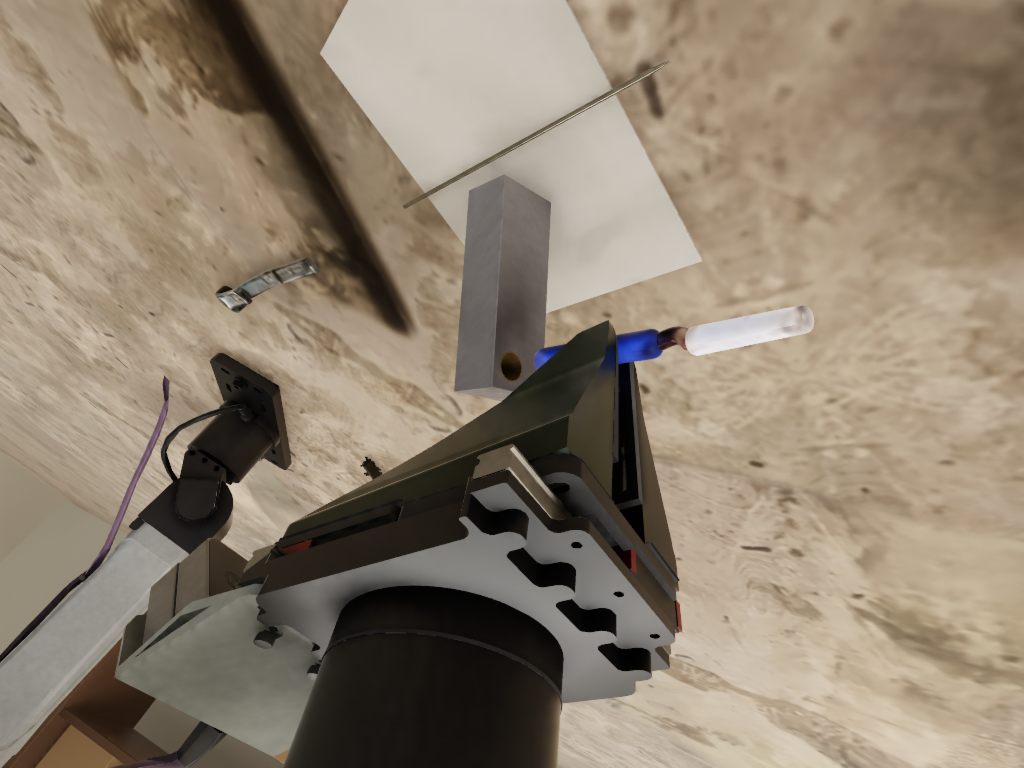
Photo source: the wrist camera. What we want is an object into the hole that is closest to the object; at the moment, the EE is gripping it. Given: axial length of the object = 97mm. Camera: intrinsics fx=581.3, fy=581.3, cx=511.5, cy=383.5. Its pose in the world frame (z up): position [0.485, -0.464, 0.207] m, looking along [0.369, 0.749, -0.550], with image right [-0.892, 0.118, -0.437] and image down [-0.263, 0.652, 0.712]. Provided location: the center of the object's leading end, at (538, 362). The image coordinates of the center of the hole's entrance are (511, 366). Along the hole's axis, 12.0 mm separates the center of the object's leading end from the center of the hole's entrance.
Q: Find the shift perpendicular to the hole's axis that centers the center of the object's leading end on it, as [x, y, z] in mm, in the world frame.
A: [0.8, -1.4, 2.3]
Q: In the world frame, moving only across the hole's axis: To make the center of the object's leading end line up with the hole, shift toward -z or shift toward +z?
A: +z
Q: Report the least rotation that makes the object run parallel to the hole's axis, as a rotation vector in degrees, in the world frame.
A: [0, 1, -1]
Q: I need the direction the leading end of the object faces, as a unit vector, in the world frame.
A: [0.86, 0.50, 0.01]
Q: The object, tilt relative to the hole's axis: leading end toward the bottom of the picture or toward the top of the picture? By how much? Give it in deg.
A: 1.4 degrees down
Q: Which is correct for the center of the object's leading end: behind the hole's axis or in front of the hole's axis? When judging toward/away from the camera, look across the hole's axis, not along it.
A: Behind
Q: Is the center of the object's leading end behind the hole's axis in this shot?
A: Yes
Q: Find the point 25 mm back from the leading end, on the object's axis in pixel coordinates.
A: (592, 352)
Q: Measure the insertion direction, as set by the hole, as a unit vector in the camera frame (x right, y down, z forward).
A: [-0.72, 0.09, 0.69]
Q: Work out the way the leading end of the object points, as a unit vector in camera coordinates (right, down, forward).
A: [-0.72, 0.11, 0.69]
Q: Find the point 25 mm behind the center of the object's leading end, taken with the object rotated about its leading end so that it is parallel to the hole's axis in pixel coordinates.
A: (592, 354)
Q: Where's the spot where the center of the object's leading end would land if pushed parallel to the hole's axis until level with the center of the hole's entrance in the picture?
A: (516, 365)
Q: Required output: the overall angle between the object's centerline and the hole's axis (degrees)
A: 1.4
